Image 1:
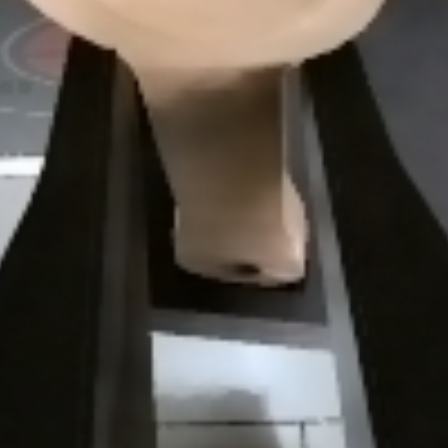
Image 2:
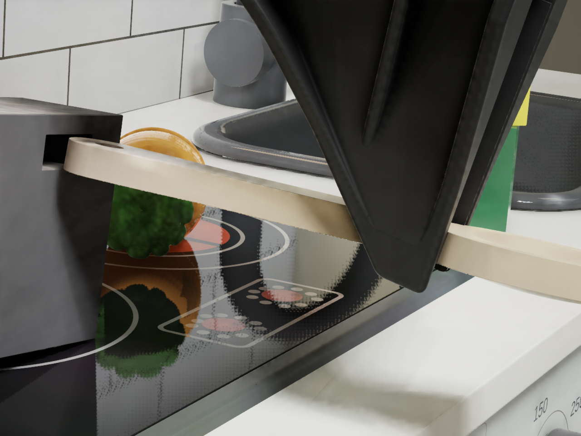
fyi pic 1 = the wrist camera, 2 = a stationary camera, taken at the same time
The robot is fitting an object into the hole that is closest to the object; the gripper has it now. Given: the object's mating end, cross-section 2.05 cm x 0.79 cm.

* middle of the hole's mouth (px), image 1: (242, 260)
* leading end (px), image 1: (243, 259)
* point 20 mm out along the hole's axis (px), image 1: (250, 237)
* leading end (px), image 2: (70, 152)
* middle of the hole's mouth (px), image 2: (67, 152)
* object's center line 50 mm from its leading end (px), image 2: (250, 196)
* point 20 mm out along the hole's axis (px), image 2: (135, 164)
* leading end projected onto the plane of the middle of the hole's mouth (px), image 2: (67, 151)
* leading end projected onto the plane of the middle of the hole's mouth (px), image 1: (242, 260)
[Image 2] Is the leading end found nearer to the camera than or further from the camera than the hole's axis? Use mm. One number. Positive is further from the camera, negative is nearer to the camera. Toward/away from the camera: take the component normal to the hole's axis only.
-0.1
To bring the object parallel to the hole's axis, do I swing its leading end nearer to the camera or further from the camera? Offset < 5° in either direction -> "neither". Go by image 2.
further
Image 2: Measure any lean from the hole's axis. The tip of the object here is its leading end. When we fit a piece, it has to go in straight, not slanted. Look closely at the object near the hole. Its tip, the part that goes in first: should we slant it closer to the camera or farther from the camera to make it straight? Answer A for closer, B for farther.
B
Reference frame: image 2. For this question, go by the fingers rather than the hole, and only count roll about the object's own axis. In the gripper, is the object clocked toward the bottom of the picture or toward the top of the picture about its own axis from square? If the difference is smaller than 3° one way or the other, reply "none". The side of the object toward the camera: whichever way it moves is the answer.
up
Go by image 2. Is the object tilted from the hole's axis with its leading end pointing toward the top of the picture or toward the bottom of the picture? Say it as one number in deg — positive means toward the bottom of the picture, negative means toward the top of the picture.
-3
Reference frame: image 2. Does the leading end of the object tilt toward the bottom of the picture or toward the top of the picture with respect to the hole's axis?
up
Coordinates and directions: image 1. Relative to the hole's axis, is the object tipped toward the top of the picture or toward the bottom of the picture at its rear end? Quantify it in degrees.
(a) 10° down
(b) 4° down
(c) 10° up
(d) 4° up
d
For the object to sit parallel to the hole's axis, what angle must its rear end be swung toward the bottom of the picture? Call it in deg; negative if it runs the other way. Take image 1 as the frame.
4
